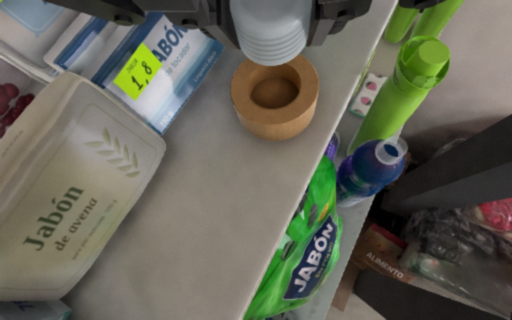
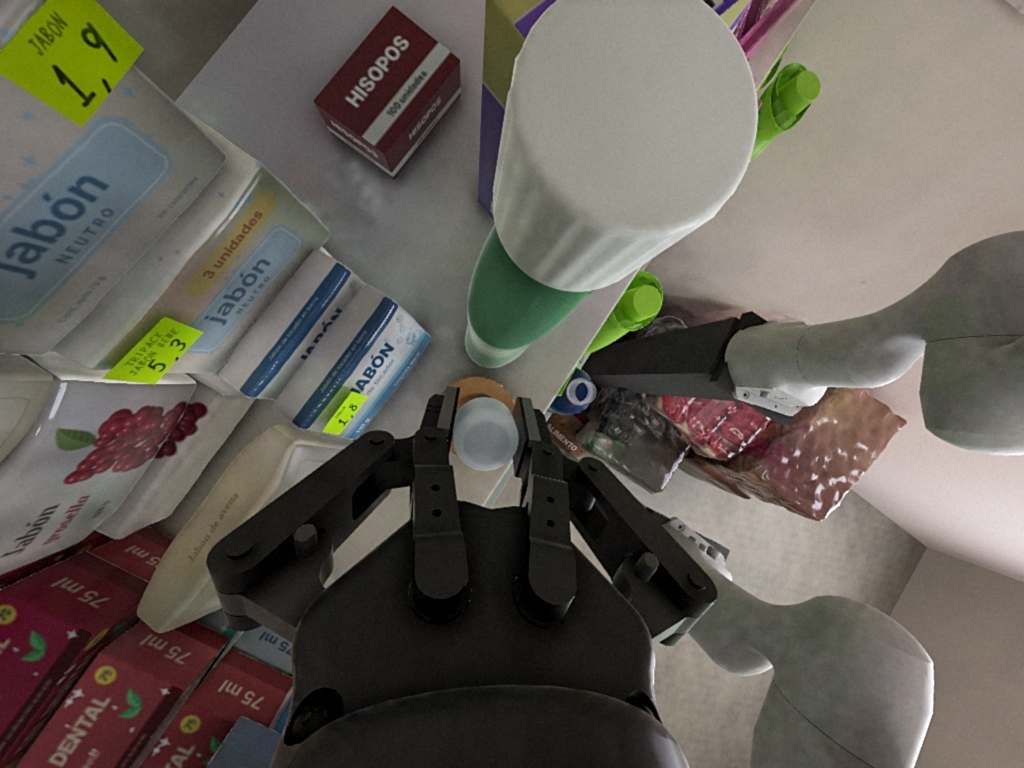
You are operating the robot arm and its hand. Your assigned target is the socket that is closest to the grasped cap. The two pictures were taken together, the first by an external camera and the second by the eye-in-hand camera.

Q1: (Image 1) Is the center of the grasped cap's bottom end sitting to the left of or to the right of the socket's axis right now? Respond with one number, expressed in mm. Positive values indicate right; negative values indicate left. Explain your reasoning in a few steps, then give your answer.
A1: Leading end at (272, 32), socket at (273, 84)
Gap along the axis ≈ 36.7 mm
Pushed straight in, it lands at (276, 83)
Its miss has a component of 3.4 px right
Scale that way ≈ 1.76 px/mm
Offset = 3.4 / 1.76 = 1.9 mm
Final answer: 1.9

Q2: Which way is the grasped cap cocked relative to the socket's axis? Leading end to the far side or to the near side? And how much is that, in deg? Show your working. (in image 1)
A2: If it were straight, the grasped cap would be seen about 45° from end-on
It's seen about 34° from end-on
Its back end leans 45 - 34 = 11° to the near side, so its leading end points to the far side
Final answer: 11° to the far side

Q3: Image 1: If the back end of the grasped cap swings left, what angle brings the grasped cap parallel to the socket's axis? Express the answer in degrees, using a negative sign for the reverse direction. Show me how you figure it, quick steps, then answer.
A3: Leading end at (272, 32)
10 mm back along its center line: (271, 16)
If it were straight, that would be at (271, 12)
The difference has a component of 0.4 px left
At about 2.57 px/mm, that's 0.4 / 2.57 = 0.2 mm
Its back end leans asin(0.2 / 10) = 1° that way, so its leading end points right
Final answer: -1
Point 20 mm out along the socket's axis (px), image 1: (271, 60)
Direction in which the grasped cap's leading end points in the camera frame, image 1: [0.13, 0.11, 0.99]
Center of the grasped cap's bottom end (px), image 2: (483, 425)
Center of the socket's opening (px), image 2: (476, 418)
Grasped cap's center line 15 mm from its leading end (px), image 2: (485, 436)
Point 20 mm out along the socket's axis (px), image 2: (478, 422)
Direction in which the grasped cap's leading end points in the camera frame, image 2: [-0.13, -0.22, 0.97]
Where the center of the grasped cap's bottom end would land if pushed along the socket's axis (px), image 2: (479, 417)
